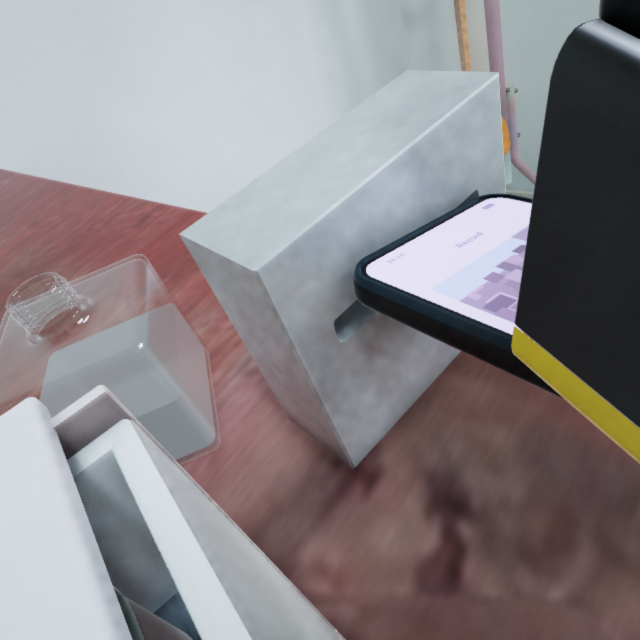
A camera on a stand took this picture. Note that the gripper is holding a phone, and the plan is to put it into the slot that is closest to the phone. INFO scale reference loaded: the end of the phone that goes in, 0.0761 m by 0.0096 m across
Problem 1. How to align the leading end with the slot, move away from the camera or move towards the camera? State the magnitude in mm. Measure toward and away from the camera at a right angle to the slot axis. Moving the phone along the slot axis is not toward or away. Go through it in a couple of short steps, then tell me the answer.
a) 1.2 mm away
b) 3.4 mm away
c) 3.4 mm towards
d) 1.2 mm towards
Leading end at (421, 236), slot at (413, 261)
Gap along the axis ≈ 1.9 mm
Pushed straight in, it lands at (417, 235)
Its miss has a component of 5.8 px towards the camera
Scale that way ≈ 1.73 px/mm
Offset = 5.8 / 1.73 = 3.4 mm
So: b
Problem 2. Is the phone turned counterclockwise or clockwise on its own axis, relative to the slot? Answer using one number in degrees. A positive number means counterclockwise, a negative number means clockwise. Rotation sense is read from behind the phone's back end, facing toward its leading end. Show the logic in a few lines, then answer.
Across its leading end, its midline runs from (421, 224) to (421, 249)
Matched to the slot, that would run from (419, 225) to (423, 247)
So it's rolled about 14° clockwise
So: -14
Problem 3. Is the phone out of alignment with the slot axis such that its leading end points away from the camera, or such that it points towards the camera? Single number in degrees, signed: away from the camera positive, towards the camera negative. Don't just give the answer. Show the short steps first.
Leading end at (421, 236)
30 mm back along its center line: (503, 262)
If it were straight, that would be at (503, 261)
The difference has a component of 0.0 px away from the camera
At about 1.58 px/mm, that's 0.0 / 1.58 = 0.0 mm
Its back end leans asin(0.0 / 30) = 0° that way
So: 0
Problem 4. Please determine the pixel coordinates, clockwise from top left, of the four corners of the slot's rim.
(331, 322), (478, 187), (480, 212), (341, 345)
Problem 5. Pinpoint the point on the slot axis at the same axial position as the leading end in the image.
(418, 263)
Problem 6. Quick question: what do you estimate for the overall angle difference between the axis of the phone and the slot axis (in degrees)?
0
